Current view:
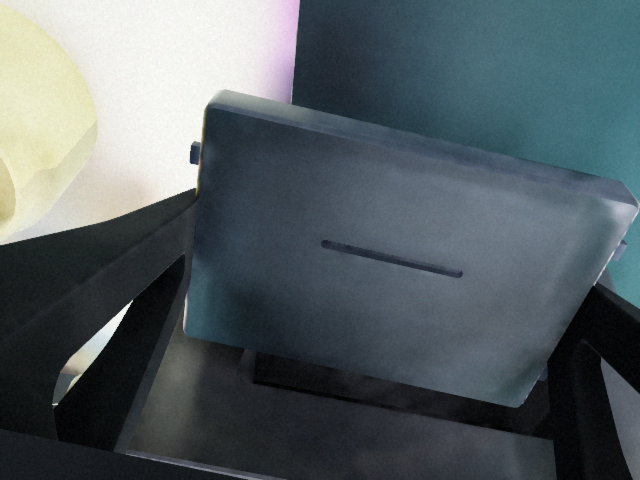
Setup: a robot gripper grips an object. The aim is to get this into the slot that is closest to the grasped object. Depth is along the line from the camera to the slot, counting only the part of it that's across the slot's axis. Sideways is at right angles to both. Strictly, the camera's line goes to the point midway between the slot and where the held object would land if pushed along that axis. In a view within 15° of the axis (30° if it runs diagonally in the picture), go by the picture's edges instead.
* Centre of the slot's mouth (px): [419, 376]
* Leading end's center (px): [354, 348]
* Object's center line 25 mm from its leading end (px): [381, 266]
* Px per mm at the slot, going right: 4.2
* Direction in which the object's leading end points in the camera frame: [-0.20, 0.81, 0.55]
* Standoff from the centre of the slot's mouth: 6.4 mm
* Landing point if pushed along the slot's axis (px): [349, 365]
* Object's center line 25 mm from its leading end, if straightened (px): [375, 274]
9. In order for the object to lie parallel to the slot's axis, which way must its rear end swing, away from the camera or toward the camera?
Toward
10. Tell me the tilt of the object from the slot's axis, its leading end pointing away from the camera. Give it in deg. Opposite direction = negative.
-8
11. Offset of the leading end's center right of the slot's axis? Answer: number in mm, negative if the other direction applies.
-16.7
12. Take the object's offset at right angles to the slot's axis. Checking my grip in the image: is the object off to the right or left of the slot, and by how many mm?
Left, 16.7 mm
